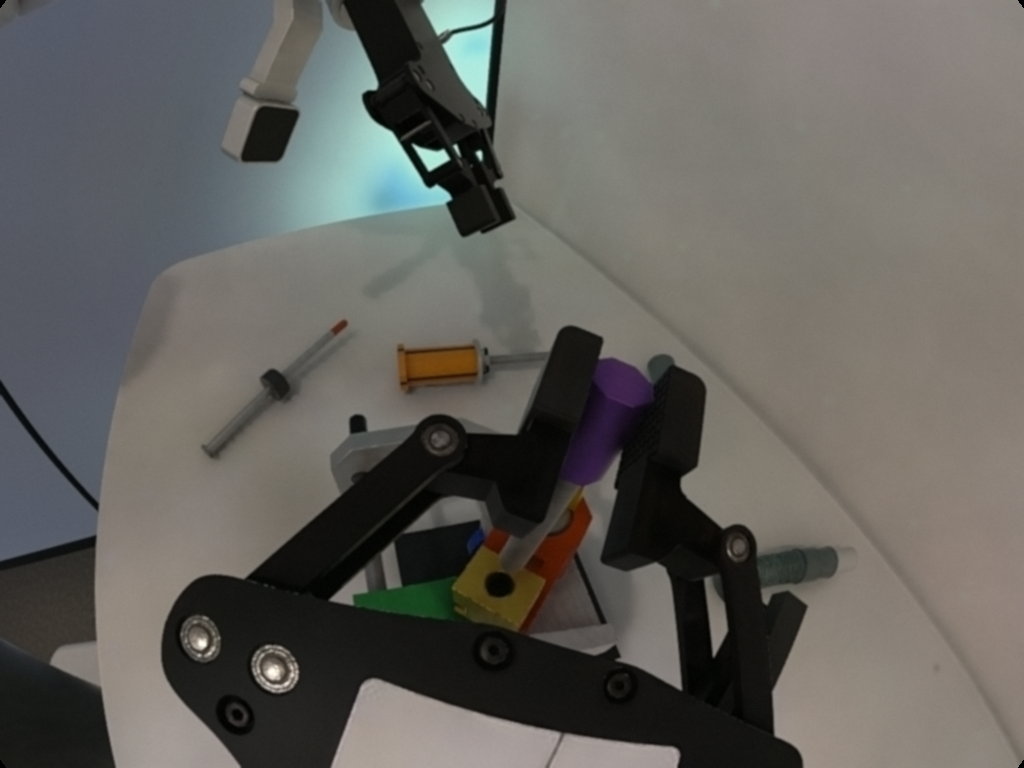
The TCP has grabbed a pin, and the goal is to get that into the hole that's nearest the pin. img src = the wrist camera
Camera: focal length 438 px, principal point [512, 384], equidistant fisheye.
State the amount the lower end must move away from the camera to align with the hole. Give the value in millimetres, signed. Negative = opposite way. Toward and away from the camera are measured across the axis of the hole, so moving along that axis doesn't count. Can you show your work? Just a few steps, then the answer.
Lower end at [508, 565], hole at [499, 584]
Gap along the axis ≈ 7.6 mm
Pushed straight in, it lands at [506, 574]
Its miss has a component of 11.4 px further from the camera
Scale that way ≈ 2.86 px/mm
Offset = 11.4 / 2.86 = 4.0 mm
Answer: -4.0
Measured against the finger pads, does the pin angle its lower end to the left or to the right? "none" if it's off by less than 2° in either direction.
none
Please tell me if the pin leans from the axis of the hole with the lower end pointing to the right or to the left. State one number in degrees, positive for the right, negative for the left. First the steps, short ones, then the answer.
Lower end at [508, 565]
50 mm back along its center line: [570, 467]
If it were straight, that would be at [528, 475]
The difference has a component of 40.7 px to the right
At about 4.65 px/mm, that's 40.7 / 4.65 = 8.8 mm
Its top leans asin(8.8 / 50) = 10° that way, so its lower end points to the left
Answer: -10
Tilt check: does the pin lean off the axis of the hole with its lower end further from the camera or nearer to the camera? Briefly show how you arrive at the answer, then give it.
Lower end at [508, 565]
50 mm back along its center line: [570, 467]
If it were straight, that would be at [528, 475]
The difference has a component of 18.2 px further from the camera
At about 3.76 px/mm, that's 18.2 / 3.76 = 4.8 mm
Its top leans asin(4.8 / 50) = 6° that way, so its lower end points nearer to the camera
Answer: Nearer
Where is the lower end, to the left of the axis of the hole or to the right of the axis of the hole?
Right
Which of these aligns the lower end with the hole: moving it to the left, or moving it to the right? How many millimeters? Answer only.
Left, 1.4 mm
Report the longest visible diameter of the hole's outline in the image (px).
28 px
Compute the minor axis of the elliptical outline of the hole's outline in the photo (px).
25 px
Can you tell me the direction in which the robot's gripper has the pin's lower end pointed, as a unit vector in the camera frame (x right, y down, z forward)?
[-0.28, 0.73, 0.62]
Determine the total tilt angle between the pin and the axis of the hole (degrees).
12°
